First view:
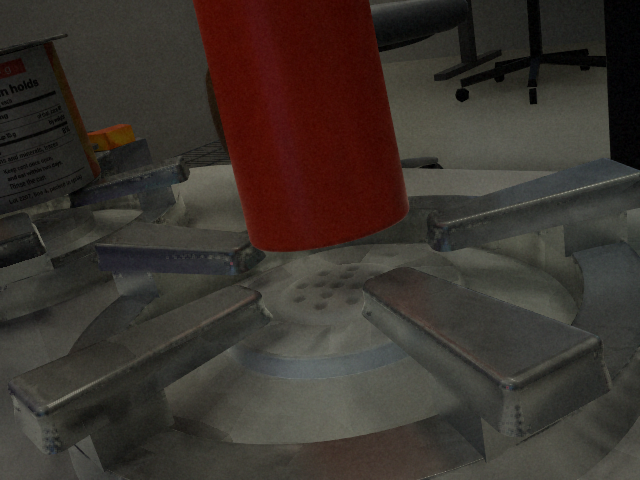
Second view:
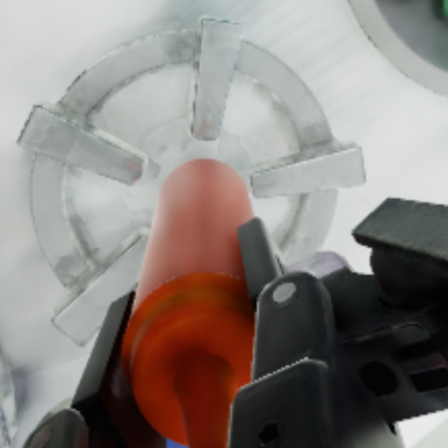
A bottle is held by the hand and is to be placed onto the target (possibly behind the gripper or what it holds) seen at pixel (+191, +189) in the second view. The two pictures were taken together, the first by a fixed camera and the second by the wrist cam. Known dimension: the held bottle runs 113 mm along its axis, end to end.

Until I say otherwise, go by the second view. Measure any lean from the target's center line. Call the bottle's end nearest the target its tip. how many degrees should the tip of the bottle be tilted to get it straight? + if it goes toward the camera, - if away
+3°

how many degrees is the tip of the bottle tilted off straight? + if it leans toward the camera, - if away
-3°

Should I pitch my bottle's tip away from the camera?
No.

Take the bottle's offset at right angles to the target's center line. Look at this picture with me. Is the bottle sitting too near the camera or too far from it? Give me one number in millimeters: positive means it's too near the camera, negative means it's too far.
-1 mm

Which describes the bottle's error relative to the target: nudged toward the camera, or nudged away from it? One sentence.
It's nudged away from the camera.

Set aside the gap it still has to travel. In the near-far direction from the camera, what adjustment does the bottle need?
Move it nearer the camera.

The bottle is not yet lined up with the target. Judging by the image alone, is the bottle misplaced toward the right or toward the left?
Toward the right

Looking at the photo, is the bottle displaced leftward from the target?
No

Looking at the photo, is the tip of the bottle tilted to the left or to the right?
To the right.
